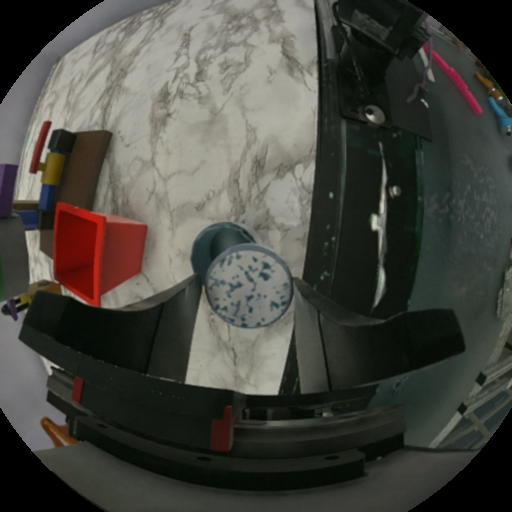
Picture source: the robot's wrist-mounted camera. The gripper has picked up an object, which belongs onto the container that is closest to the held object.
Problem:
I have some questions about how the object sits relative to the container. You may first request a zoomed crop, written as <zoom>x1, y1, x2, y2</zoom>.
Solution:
<zoom>160, 170, 360, 370</zoom>
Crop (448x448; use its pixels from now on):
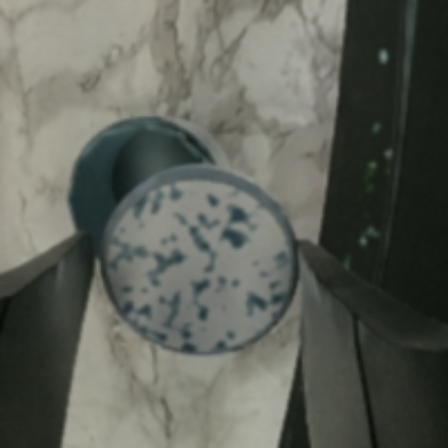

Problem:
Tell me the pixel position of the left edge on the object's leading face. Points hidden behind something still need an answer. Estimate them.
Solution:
[106, 258]

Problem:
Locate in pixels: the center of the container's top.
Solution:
[139, 202]

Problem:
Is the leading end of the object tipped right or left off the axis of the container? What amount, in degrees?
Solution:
left, 3 degrees

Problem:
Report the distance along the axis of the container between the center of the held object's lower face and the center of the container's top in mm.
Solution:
Can't tell exactly from this far: about 6 to 24 mm. A closer look would settle it.

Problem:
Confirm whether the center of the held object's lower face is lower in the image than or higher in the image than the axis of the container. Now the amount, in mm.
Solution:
lower, 16.8 mm

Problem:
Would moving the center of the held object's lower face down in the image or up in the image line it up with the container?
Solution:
up

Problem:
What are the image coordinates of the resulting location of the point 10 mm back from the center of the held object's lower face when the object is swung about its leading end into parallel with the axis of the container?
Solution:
[196, 269]

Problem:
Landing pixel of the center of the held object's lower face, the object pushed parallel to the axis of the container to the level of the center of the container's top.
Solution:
[205, 248]

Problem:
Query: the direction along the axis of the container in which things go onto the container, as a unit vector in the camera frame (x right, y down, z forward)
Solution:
[0.09, -0.15, 0.98]

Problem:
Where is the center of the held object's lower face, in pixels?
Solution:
[200, 260]

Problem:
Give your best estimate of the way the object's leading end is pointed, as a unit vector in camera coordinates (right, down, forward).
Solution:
[0.03, -0.19, 0.98]

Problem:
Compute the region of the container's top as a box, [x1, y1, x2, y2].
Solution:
[66, 122, 218, 277]

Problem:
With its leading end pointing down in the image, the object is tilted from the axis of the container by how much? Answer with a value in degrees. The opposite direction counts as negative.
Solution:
-2
